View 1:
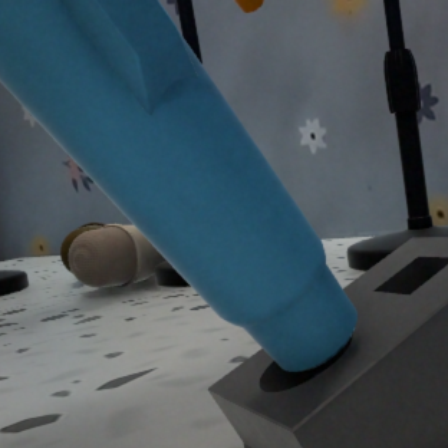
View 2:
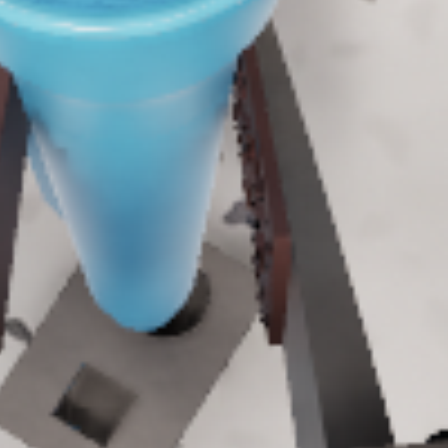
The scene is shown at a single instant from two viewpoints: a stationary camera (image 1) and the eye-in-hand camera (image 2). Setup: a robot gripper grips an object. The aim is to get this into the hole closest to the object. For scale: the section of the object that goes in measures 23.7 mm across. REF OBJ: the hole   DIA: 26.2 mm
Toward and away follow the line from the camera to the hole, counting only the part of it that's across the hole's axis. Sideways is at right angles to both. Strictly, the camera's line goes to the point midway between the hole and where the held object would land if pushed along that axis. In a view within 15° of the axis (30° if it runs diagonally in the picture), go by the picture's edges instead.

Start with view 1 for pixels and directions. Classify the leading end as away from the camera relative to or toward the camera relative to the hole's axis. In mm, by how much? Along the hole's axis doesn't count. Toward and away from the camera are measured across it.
4 mm toward
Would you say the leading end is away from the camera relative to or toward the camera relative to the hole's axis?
toward
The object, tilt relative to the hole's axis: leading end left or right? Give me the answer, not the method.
right
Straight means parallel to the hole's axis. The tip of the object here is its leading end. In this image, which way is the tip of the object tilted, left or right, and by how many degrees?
Right, 7.2 degrees
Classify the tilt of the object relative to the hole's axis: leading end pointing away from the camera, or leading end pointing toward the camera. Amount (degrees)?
8.8° away
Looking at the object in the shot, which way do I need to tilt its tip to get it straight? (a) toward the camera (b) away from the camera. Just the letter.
a
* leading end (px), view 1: (321, 340)
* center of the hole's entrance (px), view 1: (305, 358)
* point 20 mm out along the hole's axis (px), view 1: (266, 293)
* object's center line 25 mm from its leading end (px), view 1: (261, 266)
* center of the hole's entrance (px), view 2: (165, 292)
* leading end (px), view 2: (142, 293)
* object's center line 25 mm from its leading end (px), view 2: (140, 269)
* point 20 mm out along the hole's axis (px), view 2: (165, 288)
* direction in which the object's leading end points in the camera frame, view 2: [0.07, 0.40, 0.92]
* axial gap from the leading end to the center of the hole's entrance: 4 mm
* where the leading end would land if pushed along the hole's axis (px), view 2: (142, 294)
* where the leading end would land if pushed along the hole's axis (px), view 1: (327, 352)
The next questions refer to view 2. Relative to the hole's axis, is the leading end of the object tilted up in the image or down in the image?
down
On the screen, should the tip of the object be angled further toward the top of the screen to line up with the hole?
Yes
